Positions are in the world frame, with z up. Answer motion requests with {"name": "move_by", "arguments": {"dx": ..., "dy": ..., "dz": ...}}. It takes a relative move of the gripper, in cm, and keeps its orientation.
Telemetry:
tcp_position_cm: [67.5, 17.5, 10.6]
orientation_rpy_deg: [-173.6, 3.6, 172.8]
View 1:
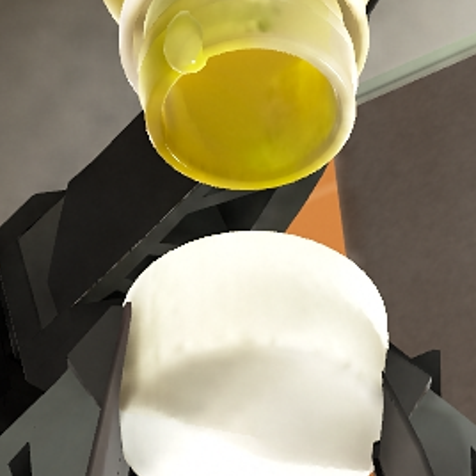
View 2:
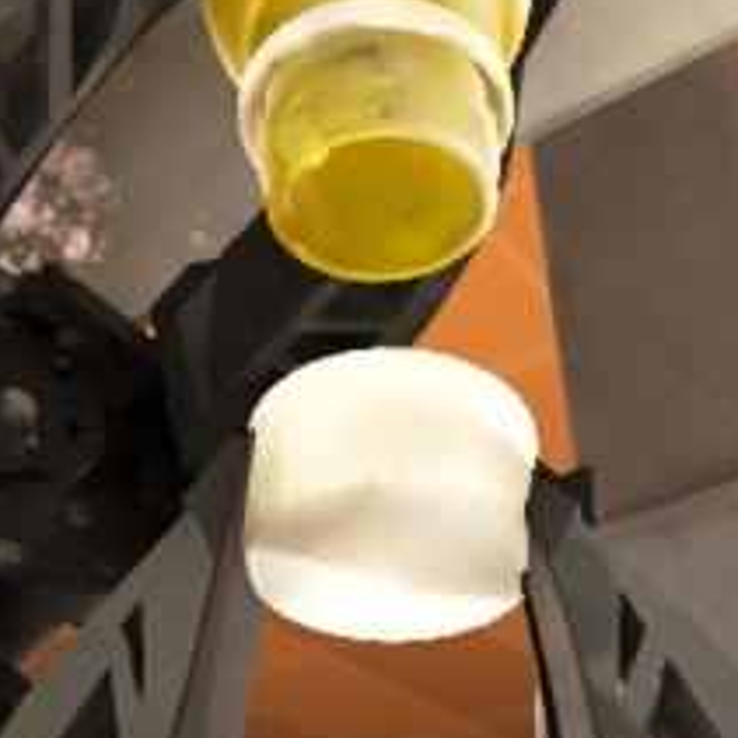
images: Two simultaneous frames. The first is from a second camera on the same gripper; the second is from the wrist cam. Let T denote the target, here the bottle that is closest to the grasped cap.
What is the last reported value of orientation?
[-173.6, 3.6, 172.8]
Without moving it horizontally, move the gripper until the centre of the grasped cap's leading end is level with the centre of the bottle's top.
{"name": "move_by", "arguments": {"dx": 0.0, "dy": 0.0, "dz": -2.4}}
